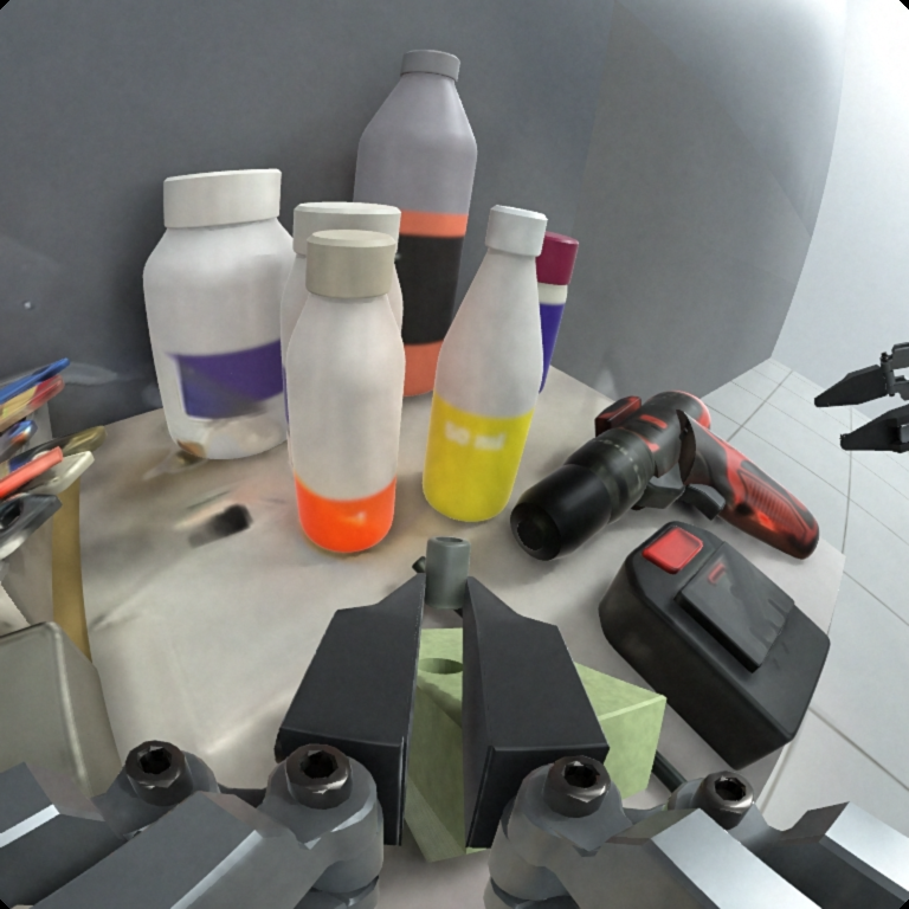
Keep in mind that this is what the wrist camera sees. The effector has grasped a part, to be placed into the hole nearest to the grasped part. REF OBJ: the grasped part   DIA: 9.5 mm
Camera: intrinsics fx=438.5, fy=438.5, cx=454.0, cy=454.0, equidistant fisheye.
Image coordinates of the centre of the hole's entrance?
(439, 665)
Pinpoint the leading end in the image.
(443, 603)
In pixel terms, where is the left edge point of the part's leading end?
(422, 601)
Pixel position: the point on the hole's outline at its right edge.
(465, 667)
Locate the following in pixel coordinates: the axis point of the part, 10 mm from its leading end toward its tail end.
(447, 560)
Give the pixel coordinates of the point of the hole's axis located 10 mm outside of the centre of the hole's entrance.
(442, 626)
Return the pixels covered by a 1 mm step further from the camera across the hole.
1.3
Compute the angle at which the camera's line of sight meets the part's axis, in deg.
70.9
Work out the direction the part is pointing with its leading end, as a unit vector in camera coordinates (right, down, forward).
[-0.09, 1.00, -0.01]
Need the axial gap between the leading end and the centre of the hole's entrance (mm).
16.5
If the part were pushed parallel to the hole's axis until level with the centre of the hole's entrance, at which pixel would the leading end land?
(438, 672)
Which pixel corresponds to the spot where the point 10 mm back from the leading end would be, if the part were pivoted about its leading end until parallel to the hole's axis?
(447, 559)
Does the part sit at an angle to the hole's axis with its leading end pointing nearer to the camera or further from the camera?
further
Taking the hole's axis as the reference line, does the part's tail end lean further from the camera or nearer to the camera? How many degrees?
8.6 degrees nearer
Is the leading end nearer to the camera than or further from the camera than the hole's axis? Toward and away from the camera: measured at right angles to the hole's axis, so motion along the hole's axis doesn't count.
nearer
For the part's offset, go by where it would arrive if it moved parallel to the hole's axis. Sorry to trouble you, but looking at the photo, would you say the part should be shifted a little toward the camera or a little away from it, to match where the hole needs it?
away
